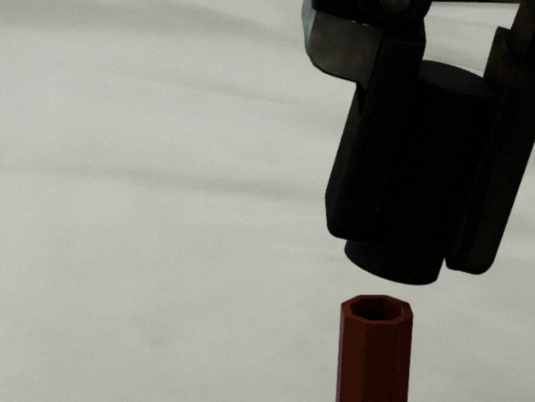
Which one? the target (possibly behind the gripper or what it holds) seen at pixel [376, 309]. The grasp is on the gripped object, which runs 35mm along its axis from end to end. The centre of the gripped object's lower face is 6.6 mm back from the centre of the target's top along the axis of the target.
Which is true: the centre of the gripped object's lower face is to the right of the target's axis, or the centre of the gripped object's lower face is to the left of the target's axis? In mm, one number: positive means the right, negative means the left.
1.8

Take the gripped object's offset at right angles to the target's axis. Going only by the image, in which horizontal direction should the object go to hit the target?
Leftward

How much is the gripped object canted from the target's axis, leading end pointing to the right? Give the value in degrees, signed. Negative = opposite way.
-14

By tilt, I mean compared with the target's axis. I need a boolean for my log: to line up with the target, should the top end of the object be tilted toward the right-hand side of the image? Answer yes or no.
no

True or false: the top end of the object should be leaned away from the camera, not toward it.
False

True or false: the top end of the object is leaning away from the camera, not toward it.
True

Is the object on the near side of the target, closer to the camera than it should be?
No

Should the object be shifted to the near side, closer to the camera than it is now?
Yes
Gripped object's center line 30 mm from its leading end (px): (443, 104)
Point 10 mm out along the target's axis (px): (380, 256)
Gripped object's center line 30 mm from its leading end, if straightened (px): (400, 100)
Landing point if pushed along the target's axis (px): (388, 299)
